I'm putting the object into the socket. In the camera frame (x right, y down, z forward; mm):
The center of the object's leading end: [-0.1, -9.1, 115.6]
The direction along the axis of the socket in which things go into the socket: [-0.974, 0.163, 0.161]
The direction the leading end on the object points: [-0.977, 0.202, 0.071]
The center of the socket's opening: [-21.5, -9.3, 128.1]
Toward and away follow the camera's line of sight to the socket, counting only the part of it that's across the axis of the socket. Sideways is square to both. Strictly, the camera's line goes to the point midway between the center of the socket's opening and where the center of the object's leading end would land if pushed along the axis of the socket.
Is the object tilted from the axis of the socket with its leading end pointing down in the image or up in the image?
down
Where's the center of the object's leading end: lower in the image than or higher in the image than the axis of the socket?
lower
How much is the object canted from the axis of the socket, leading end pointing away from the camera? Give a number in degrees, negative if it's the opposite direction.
-5.4
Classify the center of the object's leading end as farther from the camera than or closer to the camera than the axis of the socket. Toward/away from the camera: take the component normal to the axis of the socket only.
closer
